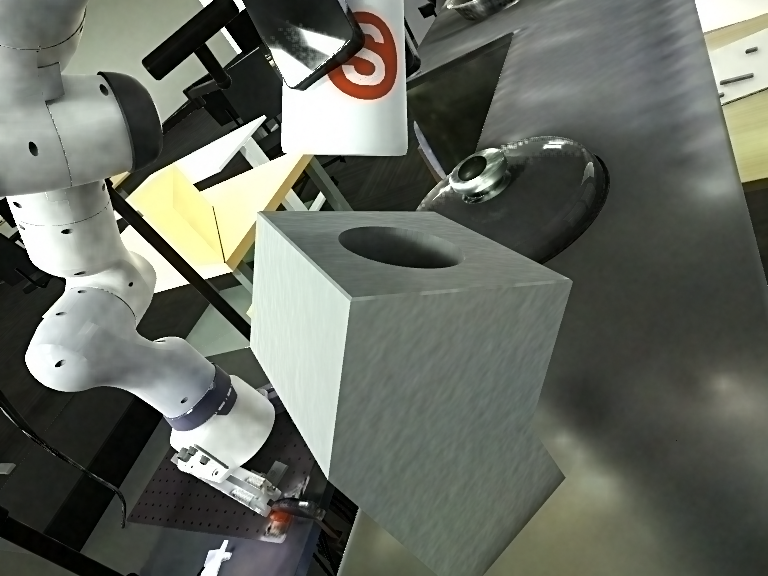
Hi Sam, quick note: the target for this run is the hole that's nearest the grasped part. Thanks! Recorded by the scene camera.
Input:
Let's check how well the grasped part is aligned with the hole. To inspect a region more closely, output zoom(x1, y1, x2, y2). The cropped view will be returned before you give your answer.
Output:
zoom(150, 0, 560, 410)
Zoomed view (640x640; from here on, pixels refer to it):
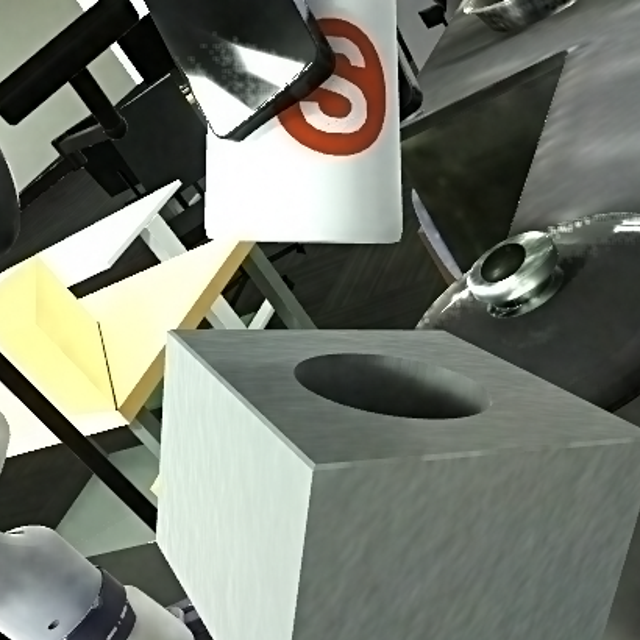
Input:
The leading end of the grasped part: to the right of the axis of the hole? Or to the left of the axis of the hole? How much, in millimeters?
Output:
left, 19 mm
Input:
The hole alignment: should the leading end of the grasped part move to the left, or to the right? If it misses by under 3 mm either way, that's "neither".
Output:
right
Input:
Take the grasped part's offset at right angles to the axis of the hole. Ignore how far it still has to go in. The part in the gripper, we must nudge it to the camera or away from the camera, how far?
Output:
To the camera, 10 mm.
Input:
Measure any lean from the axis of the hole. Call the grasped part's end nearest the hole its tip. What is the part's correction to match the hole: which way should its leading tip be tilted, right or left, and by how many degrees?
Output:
Left, 7 degrees
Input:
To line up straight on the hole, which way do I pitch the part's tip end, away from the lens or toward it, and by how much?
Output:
Away from the lens, 8°
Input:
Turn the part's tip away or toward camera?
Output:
away
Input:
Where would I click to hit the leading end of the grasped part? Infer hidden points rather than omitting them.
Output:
[304, 241]
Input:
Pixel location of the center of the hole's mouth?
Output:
[393, 383]
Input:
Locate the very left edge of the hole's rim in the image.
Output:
[294, 369]
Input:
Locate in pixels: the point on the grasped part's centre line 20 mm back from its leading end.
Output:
[304, 124]
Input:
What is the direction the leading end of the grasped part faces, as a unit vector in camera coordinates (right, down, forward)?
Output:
[-0.02, 0.97, 0.23]
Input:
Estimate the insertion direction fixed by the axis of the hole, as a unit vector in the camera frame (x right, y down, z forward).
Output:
[-0.14, 0.92, 0.37]
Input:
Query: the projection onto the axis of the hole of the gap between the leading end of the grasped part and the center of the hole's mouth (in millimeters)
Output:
21 mm
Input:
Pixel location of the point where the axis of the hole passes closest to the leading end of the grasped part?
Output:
[411, 265]
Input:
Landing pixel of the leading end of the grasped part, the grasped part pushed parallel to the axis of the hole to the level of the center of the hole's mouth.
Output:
[292, 354]
